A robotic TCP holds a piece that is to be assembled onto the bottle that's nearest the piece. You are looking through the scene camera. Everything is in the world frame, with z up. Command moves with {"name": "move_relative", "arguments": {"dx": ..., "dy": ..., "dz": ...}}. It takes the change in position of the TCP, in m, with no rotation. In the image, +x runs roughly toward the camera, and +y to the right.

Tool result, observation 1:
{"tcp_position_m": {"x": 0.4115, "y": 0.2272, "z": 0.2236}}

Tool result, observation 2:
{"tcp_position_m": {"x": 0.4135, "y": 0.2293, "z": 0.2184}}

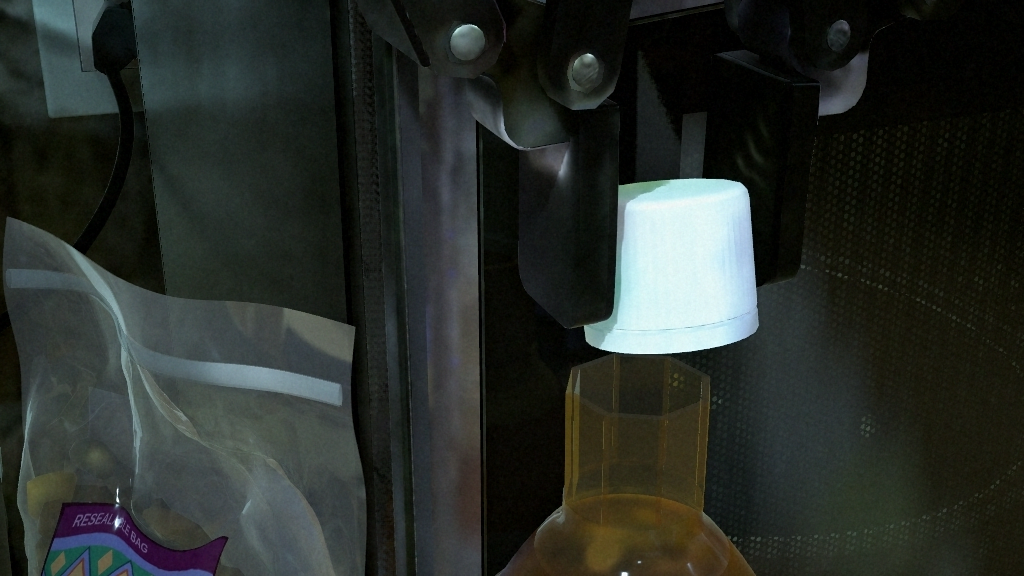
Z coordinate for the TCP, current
0.2184

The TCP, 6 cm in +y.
{"name": "move_relative", "arguments": {"dx": 0.0000, "dy": 0.0600, "dz": 0.0000}}

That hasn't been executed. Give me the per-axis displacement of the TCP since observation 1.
{"x": 0.0020, "y": 0.0021, "z": -0.0052}
